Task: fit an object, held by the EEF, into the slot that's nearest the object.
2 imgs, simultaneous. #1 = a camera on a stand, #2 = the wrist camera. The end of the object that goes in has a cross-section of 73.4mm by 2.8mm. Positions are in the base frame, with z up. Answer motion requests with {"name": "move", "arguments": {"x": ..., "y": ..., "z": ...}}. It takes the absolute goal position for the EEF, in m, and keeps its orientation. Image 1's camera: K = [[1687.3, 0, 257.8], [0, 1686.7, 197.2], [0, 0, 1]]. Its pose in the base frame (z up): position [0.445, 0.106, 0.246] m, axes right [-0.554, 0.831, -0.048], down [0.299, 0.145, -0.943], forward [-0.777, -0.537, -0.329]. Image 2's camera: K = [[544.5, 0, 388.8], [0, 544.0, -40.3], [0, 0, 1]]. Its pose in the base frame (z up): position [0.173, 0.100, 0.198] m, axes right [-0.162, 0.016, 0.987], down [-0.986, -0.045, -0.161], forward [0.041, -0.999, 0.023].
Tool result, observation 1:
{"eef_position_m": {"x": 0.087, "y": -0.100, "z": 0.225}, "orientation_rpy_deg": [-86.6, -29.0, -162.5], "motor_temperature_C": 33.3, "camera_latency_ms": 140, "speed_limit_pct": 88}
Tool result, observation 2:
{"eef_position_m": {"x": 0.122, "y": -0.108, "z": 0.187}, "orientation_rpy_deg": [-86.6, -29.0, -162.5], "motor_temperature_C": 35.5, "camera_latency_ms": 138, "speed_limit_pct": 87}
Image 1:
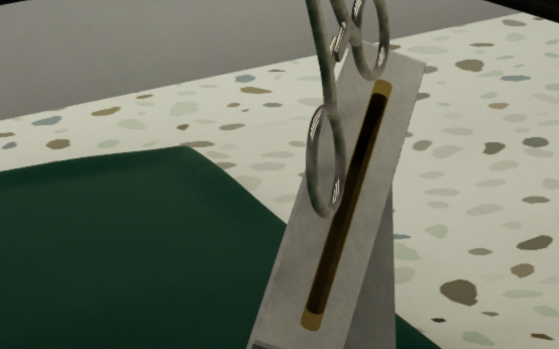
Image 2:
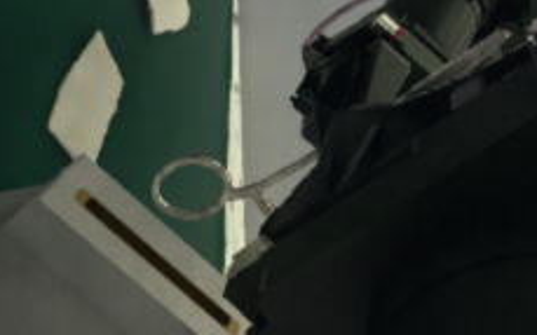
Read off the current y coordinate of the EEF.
-0.108 m
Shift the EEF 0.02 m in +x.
{"name": "move", "arguments": {"x": 0.142, "y": -0.108, "z": 0.187}}
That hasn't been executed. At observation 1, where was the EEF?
{"x": 0.087, "y": -0.100, "z": 0.225}
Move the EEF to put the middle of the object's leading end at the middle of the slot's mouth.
{"name": "move", "arguments": {"x": 0.118, "y": -0.114, "z": 0.167}}
